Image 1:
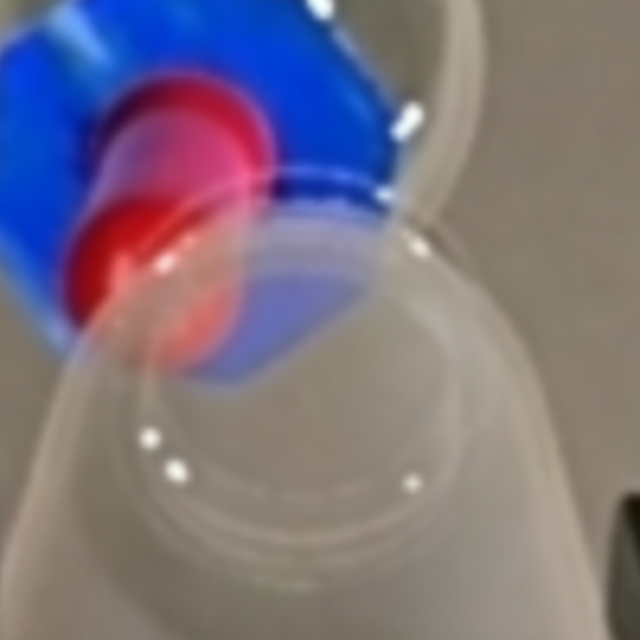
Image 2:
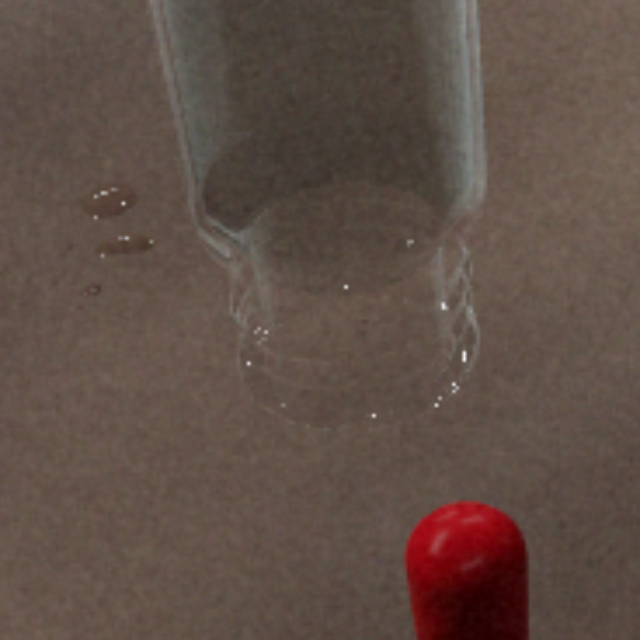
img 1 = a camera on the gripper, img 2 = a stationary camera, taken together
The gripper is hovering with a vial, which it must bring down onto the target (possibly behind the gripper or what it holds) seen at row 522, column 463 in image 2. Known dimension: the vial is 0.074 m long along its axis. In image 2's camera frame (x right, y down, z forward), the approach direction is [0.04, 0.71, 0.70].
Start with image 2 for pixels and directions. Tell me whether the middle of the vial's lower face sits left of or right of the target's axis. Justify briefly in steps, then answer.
Leading end at (359, 357), target at (463, 522)
Gap along the axis ≈ 16.7 mm
Pushed straight on, it lands at (376, 484)
Its miss has a component of 82.3 px left
Scale that way ≈ 9.78 px/mm
Offset = 82.3 / 9.78 = 8.4 mm
Answer: Left
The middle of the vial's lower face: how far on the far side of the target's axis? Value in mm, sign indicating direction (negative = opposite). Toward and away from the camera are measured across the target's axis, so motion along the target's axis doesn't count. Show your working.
Image 2: leading end at (359, 357), target at (463, 522)
Image 1: leading end at (301, 350), target at (145, 304)
Let g be the gap along the axis, d the offset away from image 2's camera, and s the offset to the right in image 2
s ≈ -8.4 mm
In image 2 it looks 16.7 mm out along the axis: 0.72 g + 0.69 d + 0.02 s = 16.7
In image 1 it looks 9.9 mm across the axis (right is positive): 0.91 d - 0.42 s = 9.9
Solving: g = 16.7 mm, d = 7.0 mm
Answer: 7.0
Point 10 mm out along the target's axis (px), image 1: (134, 348)
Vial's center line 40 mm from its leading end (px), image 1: (297, 620)
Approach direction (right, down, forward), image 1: [-0.06, -0.16, 0.99]
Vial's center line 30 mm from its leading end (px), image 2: (324, 77)
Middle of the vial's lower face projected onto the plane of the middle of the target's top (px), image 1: (303, 275)
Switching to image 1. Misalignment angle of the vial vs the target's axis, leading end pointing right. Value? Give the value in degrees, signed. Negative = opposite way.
0
